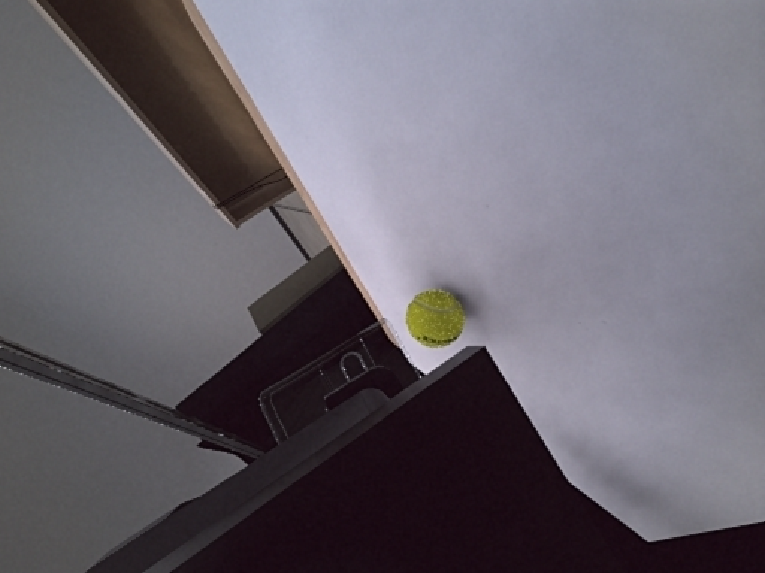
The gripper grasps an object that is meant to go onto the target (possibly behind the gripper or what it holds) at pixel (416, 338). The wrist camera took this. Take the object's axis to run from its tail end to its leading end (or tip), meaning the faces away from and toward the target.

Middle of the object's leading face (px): (387, 369)
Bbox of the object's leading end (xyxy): [357, 315, 487, 491]
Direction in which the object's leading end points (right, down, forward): [0.85, -0.46, 0.26]
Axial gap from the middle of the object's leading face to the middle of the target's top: 47 mm
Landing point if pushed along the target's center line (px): (417, 337)
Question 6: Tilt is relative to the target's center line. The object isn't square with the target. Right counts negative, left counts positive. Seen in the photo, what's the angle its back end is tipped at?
15°
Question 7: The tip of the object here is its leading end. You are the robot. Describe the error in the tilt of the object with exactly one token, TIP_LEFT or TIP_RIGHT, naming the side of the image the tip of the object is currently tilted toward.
TIP_RIGHT
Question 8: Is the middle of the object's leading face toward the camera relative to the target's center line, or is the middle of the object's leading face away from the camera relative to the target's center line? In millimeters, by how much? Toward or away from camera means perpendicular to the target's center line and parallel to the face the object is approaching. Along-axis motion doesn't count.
Unclear from this view: probably between 18 mm toward and 7 mm away. A closer look or another angle would help.
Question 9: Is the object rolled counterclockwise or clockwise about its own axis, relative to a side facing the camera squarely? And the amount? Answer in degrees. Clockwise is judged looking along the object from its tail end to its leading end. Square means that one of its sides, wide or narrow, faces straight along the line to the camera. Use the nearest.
Clockwise, 11°
